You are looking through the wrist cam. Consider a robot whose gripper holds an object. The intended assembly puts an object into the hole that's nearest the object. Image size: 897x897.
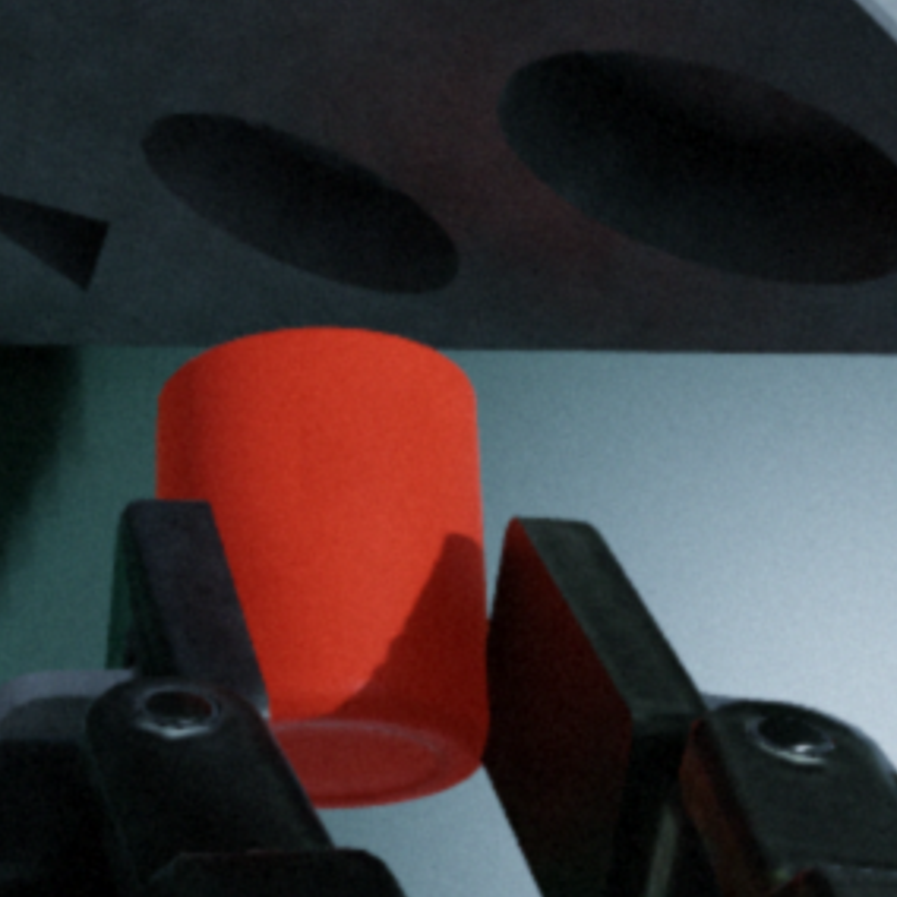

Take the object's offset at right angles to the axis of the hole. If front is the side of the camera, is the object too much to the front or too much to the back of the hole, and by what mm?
Too much to the front, 7.5 mm.

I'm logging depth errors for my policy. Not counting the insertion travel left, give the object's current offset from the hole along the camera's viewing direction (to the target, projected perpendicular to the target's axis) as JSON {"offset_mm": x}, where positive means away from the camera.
{"offset_mm": -7.5}

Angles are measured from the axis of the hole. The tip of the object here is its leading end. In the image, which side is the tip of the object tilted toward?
Left

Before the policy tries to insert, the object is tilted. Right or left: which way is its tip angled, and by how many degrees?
Left, 22 degrees

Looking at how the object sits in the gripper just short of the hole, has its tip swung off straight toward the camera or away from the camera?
Its tip has swung 15° away from the camera.

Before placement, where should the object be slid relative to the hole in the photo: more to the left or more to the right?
It should be slid more to the left.
